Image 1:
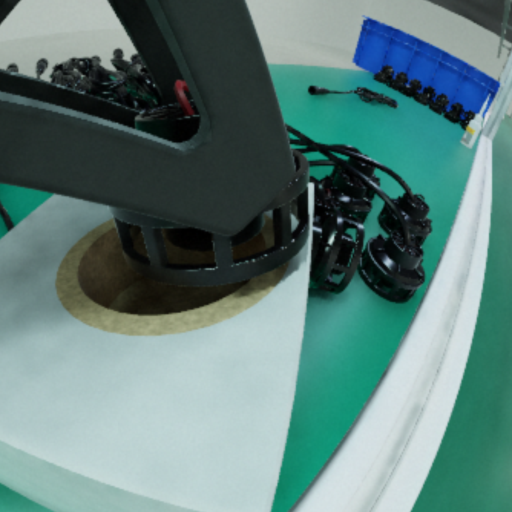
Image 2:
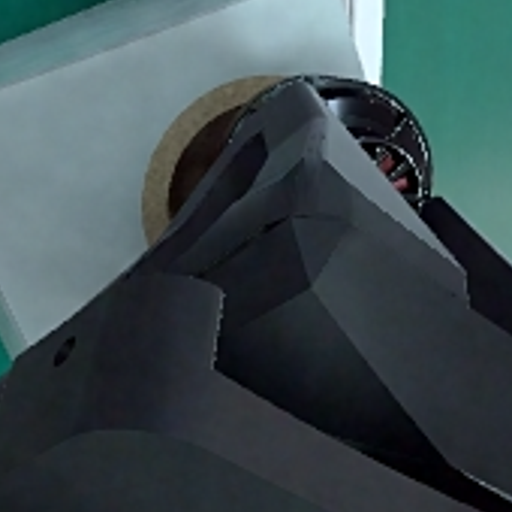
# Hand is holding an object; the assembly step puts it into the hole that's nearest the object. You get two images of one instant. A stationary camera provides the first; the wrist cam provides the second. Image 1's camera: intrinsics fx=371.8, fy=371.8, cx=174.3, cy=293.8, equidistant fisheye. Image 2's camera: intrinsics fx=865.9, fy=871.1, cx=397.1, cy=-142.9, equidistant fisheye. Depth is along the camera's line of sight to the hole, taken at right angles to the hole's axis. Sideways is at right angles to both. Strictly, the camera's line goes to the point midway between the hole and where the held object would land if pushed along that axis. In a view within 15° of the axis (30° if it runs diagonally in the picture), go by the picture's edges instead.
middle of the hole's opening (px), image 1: [169, 250]
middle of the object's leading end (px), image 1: [215, 231]
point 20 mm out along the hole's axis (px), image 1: [152, 161]
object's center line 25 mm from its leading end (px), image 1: [194, 111]
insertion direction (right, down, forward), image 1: [0.15, 0.77, 0.62]
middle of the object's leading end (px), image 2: [310, 171]
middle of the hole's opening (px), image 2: [267, 201]
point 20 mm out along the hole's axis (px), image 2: [311, 227]
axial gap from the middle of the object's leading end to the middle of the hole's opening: 3.2 mm
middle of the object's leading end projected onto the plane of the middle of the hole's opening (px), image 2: [303, 168]
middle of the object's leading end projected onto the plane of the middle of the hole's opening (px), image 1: [216, 244]
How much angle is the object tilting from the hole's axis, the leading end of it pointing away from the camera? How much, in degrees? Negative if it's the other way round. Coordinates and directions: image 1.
-3
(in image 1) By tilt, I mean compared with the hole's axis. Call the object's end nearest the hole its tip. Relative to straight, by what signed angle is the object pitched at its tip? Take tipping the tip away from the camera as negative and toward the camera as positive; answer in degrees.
+3°
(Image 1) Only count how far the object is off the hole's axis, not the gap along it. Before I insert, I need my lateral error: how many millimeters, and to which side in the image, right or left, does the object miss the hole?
10.0 mm, right
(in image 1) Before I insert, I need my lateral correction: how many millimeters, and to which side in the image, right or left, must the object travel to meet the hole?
10.0 mm, left
